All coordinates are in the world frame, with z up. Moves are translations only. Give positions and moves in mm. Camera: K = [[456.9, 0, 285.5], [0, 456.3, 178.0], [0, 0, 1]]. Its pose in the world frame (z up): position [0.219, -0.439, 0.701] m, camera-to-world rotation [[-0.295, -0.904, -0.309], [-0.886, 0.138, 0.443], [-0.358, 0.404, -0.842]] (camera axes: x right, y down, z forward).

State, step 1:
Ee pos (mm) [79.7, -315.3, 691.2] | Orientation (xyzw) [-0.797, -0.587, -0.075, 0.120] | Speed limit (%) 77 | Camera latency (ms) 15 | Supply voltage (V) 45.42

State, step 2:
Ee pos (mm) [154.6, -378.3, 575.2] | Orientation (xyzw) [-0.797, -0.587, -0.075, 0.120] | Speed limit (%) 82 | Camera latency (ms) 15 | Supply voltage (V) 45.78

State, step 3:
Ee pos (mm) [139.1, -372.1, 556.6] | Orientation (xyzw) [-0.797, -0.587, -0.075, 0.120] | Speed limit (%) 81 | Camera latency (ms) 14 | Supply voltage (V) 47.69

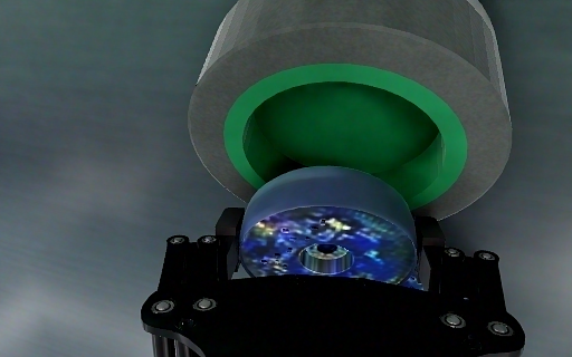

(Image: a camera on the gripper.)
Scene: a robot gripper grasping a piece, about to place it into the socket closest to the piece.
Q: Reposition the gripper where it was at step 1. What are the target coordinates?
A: [79.7, -315.3, 691.2]
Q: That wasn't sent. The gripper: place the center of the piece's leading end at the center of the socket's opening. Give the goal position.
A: [166.9, -388.1, 567.9]
